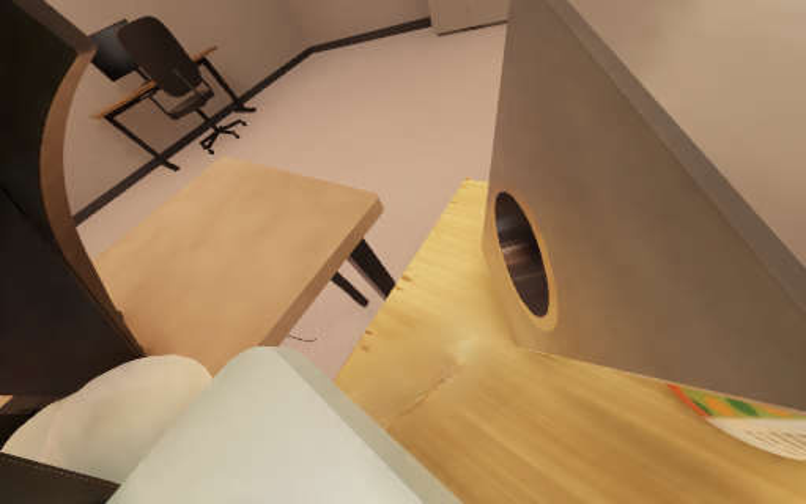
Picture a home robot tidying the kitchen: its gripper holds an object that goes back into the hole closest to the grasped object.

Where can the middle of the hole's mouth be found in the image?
(516, 253)

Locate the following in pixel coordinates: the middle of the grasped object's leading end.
(185, 383)

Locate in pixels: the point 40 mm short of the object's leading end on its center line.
(92, 455)

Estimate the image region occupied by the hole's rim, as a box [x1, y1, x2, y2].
[494, 191, 549, 317]

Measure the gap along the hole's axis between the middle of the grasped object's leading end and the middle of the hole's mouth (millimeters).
115.3 mm

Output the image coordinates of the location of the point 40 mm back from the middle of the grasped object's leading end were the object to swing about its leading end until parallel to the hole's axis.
(99, 401)

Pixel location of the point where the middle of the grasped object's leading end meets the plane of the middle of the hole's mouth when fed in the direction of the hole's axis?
(548, 306)

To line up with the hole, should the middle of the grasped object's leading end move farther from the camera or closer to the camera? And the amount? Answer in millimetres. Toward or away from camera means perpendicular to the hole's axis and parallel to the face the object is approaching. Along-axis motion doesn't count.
farther, 11.5 mm

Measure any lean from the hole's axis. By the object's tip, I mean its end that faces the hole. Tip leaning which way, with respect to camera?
Away from the camera.

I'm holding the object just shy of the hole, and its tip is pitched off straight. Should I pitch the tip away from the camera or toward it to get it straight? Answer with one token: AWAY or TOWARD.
TOWARD

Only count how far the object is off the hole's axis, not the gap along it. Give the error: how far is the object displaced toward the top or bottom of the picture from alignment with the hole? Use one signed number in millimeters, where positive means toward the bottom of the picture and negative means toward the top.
+15.8 mm

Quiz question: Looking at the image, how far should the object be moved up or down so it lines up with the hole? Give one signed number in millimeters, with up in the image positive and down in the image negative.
+15.8 mm

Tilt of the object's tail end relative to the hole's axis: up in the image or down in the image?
down
